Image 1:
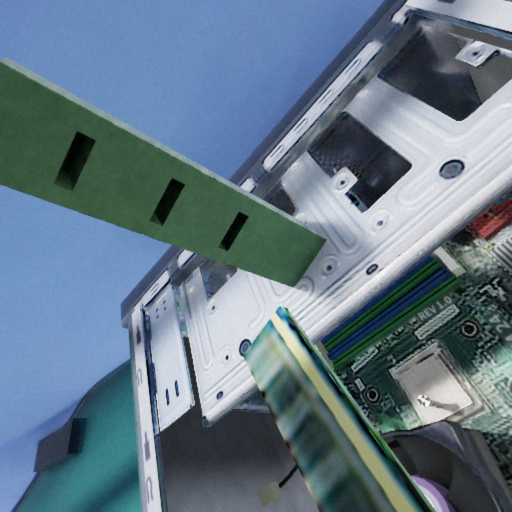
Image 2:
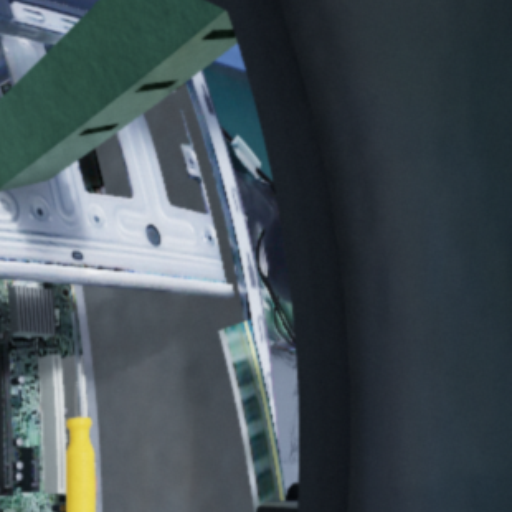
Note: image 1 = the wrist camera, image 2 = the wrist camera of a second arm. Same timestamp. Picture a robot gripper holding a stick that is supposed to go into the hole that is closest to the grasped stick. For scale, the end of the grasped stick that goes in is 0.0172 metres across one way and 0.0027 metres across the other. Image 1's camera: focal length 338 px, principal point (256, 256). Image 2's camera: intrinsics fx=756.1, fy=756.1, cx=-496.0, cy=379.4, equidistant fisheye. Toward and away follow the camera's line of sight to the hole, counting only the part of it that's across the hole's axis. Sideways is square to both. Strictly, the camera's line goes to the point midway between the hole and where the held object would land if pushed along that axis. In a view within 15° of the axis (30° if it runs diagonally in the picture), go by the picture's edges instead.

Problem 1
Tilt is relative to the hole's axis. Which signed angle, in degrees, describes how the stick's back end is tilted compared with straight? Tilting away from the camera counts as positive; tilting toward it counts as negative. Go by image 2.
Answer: -4.5°
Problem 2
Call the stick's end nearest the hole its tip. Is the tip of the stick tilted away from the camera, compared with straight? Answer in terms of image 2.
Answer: Yes
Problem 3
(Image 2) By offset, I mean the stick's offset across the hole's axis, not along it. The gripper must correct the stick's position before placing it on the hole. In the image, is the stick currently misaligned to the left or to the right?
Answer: To the left
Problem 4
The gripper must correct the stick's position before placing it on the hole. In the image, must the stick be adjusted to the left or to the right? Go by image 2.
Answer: To the right
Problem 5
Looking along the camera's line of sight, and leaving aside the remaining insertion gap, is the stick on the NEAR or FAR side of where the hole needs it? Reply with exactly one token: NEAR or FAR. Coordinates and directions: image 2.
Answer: FAR
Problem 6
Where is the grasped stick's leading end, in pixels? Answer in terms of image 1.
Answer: (264, 331)
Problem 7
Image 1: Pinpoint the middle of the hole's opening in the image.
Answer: (167, 202)
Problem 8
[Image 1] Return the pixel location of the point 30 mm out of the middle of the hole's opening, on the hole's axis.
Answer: (189, 232)
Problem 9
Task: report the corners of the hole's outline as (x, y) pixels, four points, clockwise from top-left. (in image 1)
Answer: (171, 178), (185, 184), (162, 225), (149, 220)
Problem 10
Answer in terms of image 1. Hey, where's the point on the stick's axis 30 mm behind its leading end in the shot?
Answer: (330, 440)
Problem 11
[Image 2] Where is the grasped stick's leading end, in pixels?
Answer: (234, 324)
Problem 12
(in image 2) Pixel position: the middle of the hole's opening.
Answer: (156, 86)
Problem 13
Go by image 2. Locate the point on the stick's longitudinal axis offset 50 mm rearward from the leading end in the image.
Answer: (266, 473)
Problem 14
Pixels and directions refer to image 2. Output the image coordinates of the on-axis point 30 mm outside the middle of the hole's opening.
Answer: (192, 167)
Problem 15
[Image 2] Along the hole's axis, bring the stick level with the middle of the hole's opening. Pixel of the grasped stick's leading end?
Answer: (147, 91)
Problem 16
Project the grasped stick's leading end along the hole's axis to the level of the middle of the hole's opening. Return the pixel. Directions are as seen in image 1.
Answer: (172, 210)
